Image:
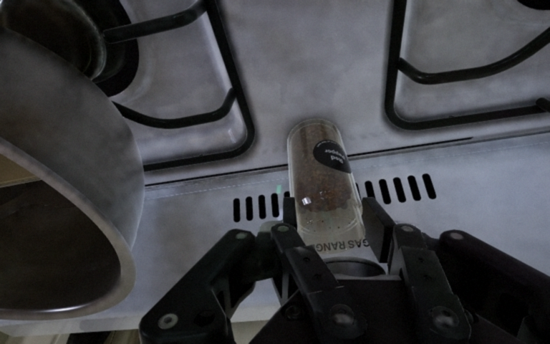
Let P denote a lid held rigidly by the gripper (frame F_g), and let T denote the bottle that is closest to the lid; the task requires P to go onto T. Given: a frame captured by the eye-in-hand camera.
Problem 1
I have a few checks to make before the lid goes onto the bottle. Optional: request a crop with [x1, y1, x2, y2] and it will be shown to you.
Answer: [230, 184, 390, 344]
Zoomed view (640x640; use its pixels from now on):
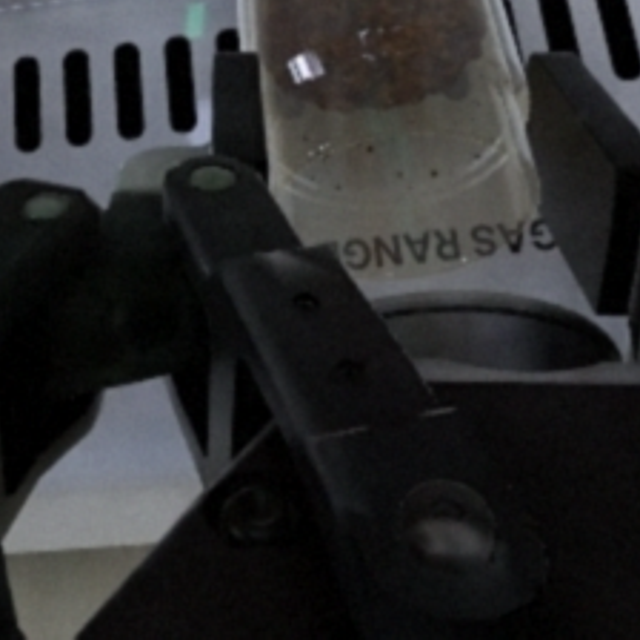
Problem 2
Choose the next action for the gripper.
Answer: It's lined up and straight, so push it straight on.
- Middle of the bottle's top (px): (401, 211)
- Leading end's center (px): (431, 381)
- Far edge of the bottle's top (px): (413, 281)
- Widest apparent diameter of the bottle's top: 279 px
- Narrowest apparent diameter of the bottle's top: 153 px
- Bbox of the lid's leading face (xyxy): [249, 287, 621, 455]
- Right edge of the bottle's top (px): (542, 192)
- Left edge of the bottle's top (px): (265, 229)
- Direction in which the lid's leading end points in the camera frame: [0.02, -0.69, 0.73]
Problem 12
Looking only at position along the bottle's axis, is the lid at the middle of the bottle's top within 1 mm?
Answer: No
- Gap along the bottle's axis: 25 mm
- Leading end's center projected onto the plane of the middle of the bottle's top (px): (401, 211)
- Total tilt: 1 degree
